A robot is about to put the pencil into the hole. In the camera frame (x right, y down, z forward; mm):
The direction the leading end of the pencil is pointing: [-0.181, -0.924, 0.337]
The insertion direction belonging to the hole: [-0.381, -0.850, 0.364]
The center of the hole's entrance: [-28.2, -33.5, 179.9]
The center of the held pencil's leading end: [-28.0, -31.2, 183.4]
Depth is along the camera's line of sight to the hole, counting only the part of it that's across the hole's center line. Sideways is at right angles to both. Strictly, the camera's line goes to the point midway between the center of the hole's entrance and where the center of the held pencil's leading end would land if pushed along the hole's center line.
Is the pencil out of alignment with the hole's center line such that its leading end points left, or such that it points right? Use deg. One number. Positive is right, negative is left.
12

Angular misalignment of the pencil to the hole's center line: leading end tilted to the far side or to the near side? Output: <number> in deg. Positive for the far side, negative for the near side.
-2

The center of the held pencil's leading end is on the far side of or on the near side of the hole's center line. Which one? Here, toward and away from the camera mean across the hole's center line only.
far side
